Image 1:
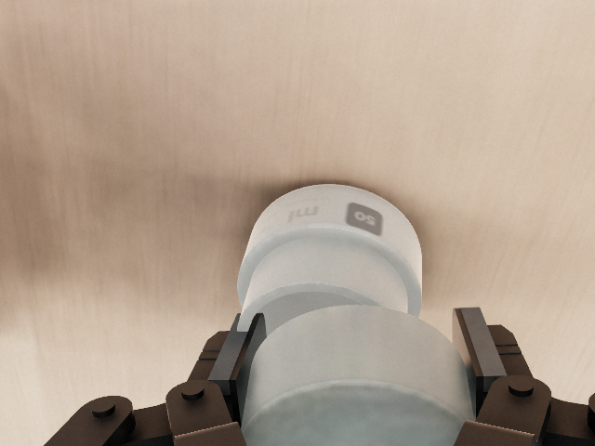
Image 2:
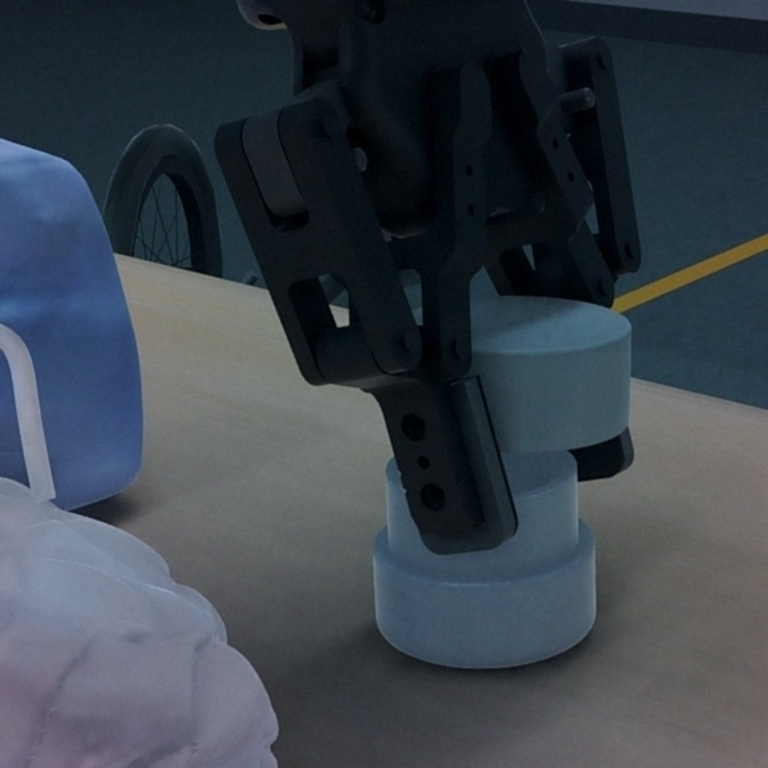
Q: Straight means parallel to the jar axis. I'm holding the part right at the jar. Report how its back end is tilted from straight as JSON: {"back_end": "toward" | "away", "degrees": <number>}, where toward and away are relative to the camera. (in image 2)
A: {"back_end": "away", "degrees": 4}
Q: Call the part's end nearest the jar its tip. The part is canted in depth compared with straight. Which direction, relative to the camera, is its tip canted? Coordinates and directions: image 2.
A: Toward the camera
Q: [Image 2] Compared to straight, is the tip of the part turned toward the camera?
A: Yes
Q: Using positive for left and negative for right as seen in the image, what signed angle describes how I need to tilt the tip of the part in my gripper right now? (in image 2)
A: -2°
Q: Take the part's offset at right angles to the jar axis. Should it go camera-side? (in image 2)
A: Yes.
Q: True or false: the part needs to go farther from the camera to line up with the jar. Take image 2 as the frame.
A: False
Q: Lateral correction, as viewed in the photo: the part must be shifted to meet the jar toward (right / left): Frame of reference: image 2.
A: Left
